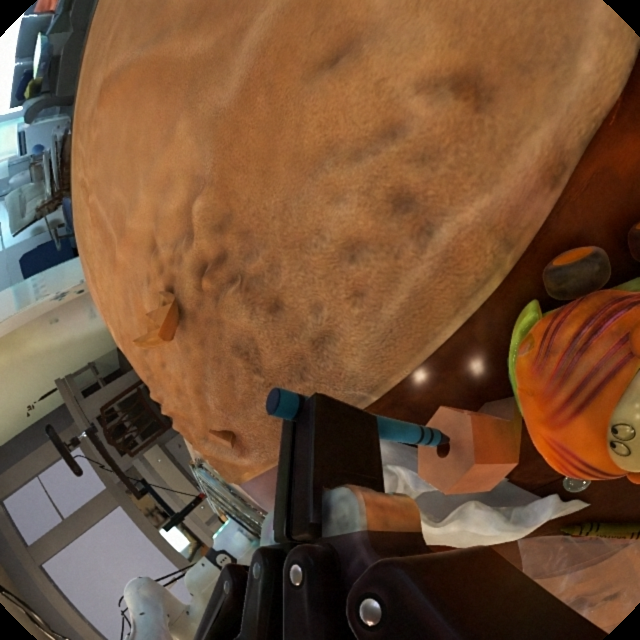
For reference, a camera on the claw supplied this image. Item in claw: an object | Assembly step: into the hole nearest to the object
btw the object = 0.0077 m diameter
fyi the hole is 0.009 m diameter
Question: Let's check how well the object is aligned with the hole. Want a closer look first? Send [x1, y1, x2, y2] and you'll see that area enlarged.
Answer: [370, 370, 480, 480]
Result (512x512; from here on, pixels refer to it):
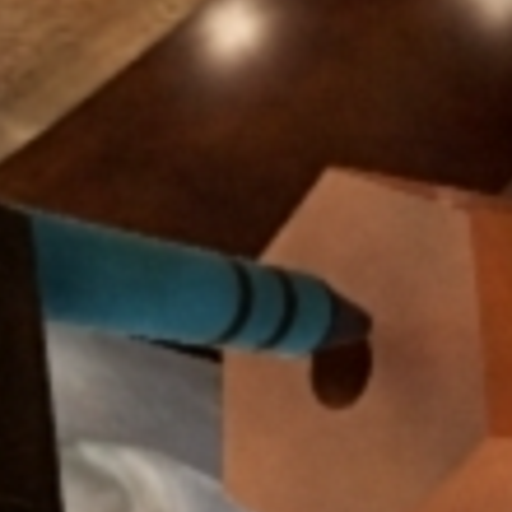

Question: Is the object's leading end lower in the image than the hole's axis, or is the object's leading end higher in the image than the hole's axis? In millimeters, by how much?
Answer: 4.2 mm higher

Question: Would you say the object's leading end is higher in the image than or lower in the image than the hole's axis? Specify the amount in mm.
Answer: 4.2 mm higher

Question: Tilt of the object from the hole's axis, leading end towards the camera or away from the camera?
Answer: away

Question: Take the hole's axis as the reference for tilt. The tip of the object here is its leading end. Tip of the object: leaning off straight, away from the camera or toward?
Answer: Away

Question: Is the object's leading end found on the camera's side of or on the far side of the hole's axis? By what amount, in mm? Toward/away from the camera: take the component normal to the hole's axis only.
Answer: 4.6 mm to the camera's side

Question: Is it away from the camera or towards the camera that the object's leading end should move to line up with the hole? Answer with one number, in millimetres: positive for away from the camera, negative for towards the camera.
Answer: 4.6
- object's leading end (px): (363, 325)
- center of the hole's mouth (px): (340, 366)
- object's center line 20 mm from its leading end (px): (246, 305)
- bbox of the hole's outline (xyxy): [309, 321, 372, 410]
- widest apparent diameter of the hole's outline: 90 px
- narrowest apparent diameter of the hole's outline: 61 px
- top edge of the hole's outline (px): (347, 321)
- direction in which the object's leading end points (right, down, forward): [0.80, 0.37, 0.47]
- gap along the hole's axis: 2.2 mm
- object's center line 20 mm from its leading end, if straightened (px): (202, 306)
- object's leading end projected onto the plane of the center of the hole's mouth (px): (379, 326)
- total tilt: 15°
